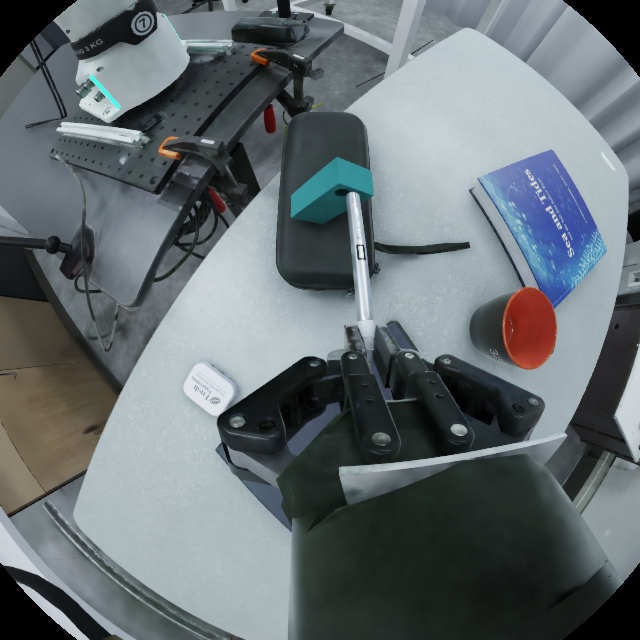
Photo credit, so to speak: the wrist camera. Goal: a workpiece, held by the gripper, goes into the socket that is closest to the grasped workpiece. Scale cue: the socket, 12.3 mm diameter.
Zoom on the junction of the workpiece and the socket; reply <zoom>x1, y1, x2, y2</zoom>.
<zoom>300, 150, 400, 250</zoom>
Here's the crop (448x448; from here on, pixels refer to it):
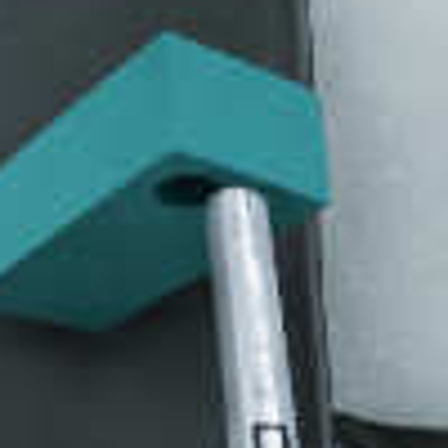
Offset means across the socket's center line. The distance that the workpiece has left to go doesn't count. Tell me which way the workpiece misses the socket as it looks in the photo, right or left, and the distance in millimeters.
Right, 7.7 millimeters
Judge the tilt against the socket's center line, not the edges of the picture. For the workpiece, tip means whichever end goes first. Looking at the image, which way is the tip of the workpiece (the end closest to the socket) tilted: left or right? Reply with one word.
left
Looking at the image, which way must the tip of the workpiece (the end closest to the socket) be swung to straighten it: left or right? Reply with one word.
right
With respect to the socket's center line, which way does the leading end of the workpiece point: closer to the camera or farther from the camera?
Farther
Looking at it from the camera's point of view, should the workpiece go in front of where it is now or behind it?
behind
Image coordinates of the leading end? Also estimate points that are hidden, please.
[235, 204]
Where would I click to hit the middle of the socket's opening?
[189, 191]
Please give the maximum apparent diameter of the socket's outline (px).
70 px
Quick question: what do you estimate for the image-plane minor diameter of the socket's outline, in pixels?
32 px
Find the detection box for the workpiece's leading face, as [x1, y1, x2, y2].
[204, 185, 265, 222]
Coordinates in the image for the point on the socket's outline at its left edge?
[154, 193]
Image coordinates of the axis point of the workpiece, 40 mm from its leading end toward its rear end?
[258, 402]
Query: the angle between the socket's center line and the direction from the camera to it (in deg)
61°
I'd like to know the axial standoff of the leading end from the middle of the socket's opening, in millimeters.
5.7 mm
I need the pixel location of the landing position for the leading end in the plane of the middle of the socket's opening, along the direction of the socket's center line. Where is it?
[232, 175]
